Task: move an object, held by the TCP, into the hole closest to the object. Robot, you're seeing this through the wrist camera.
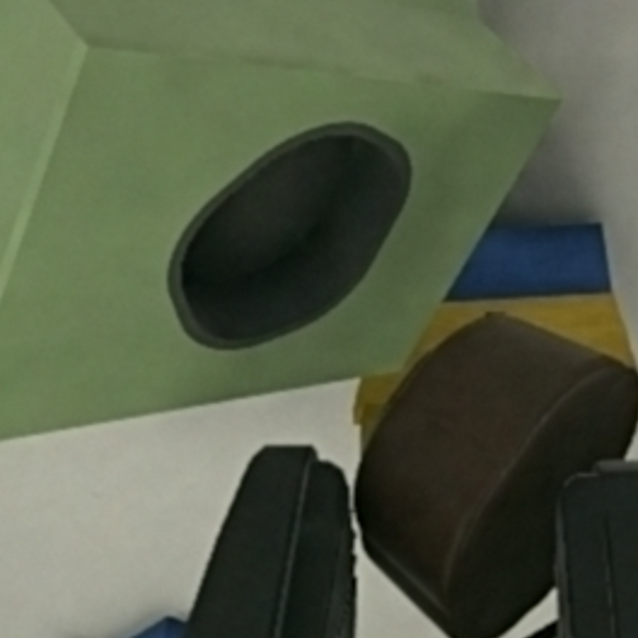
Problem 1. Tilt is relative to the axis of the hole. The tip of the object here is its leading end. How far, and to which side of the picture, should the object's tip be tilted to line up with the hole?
15° to the right
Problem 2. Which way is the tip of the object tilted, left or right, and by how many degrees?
Left, 15 degrees
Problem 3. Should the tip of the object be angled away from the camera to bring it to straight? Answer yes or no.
no
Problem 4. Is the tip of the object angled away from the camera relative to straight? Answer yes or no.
yes
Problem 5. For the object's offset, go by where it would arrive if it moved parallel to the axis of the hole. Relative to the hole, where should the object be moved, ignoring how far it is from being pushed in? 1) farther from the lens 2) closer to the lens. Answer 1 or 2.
1
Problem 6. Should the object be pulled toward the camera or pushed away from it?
pushed
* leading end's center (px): (415,416)
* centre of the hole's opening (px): (295,242)
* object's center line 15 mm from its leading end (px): (542,500)
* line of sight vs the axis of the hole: 55°
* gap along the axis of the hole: 26.7 mm
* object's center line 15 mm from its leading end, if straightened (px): (515,538)
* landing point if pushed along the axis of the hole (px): (267,238)
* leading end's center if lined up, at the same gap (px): (440,415)
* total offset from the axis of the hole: 4.2 mm
